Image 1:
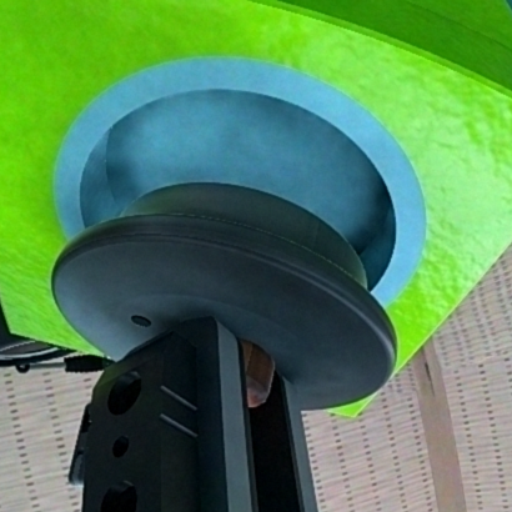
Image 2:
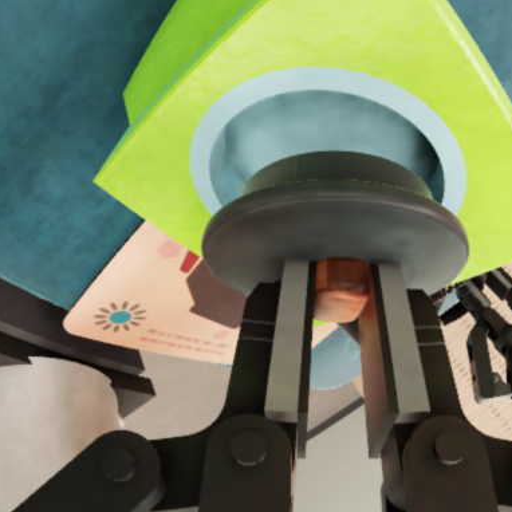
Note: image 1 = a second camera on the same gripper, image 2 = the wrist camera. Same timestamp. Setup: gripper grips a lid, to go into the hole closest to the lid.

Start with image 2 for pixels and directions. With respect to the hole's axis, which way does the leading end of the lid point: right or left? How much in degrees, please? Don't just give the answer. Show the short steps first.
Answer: Leading end at (335, 213)
20 mm back along its center line: (334, 288)
If it were straight, that would be at (327, 281)
The difference has a component of 8.4 px right
At about 4.47 px/mm, that's 8.4 / 4.47 = 1.9 mm
Its back end leans asin(1.9 / 20) = 5° that way, so its leading end points left
So: left, 5°

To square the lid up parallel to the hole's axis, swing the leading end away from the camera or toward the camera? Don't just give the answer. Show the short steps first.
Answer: If it were straight, the lid would be seen about 49° from end-on
It's seen about 58° from end-on
Its back end leans 58 - 49 = 9° away from the camera, so its leading end points toward the camera
So: away
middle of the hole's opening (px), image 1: (231, 235)
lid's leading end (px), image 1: (237, 272)
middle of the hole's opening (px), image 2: (324, 192)
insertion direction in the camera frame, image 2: [0.08, -0.71, 0.69]
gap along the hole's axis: 7.0 mm
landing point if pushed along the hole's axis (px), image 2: (338, 193)
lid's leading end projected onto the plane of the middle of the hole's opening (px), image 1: (243, 247)
